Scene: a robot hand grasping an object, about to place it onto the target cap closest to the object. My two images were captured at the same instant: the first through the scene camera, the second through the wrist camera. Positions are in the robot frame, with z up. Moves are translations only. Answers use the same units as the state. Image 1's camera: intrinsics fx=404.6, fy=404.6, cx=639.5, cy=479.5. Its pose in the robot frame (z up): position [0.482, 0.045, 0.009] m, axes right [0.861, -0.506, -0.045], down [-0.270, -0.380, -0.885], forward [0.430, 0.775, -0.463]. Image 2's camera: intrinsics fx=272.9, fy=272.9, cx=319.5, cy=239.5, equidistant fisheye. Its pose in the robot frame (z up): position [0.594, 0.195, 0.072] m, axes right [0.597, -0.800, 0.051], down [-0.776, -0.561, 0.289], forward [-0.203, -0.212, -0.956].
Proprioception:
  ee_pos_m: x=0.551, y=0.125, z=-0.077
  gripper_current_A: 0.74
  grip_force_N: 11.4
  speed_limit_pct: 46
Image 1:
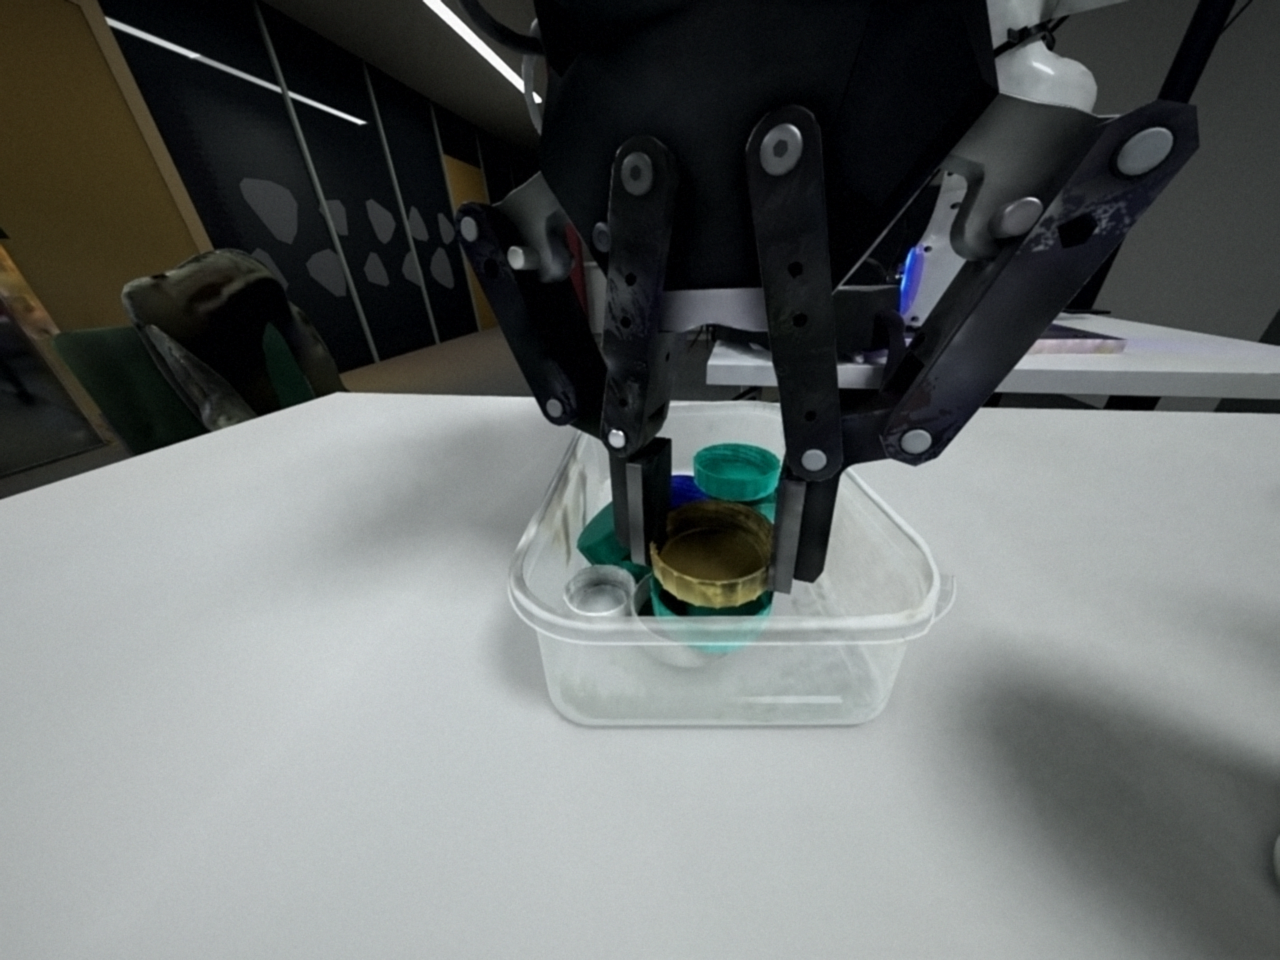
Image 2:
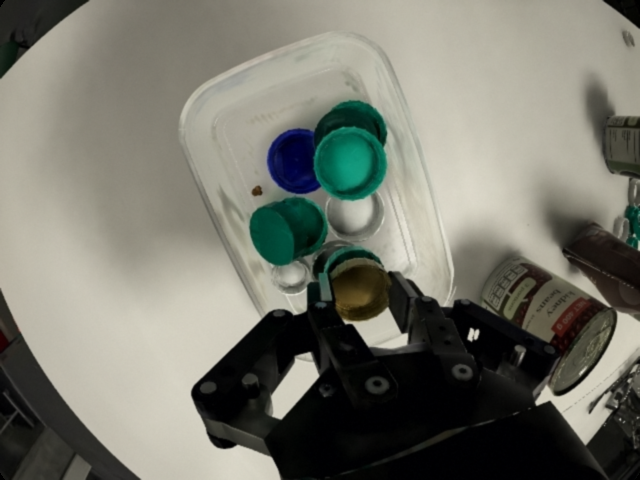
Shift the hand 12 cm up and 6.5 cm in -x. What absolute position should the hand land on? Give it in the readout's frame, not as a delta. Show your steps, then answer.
Now at x=0.551, y=0.125, z=-0.077
Move by x=-0.065, y=0.000, z=0.120
x: 0.551 - 0.065 = 0.486
y: 0.125 + 0.000 = 0.125
z: -0.077 + 0.120 = 0.043
Answer: x=0.486, y=0.125, z=0.043
